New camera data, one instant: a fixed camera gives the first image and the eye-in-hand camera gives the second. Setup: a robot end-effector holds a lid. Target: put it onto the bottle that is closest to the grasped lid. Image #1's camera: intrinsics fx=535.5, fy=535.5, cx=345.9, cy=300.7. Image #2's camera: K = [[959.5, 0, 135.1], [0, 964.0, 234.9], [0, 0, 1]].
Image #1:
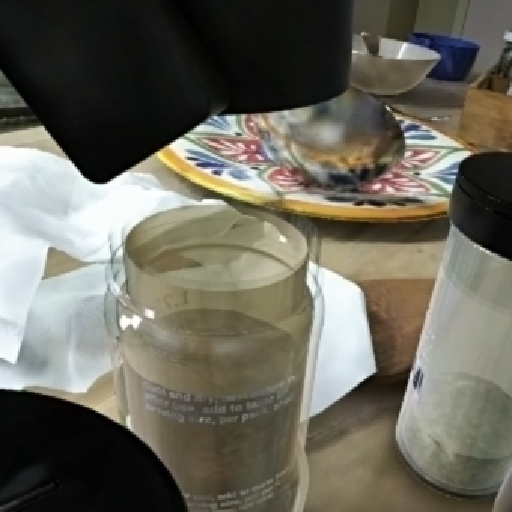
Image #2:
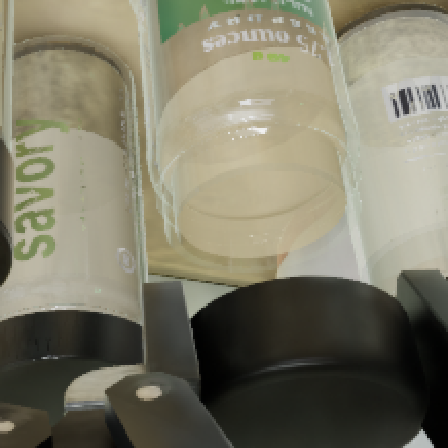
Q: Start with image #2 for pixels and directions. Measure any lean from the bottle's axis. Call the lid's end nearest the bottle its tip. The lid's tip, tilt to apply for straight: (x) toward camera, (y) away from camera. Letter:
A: x
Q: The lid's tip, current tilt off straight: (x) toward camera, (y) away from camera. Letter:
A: y
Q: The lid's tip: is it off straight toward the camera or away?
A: Away, by 6°.
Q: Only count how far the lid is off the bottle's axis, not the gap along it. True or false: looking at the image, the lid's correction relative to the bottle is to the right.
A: False
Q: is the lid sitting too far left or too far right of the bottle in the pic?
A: too far right
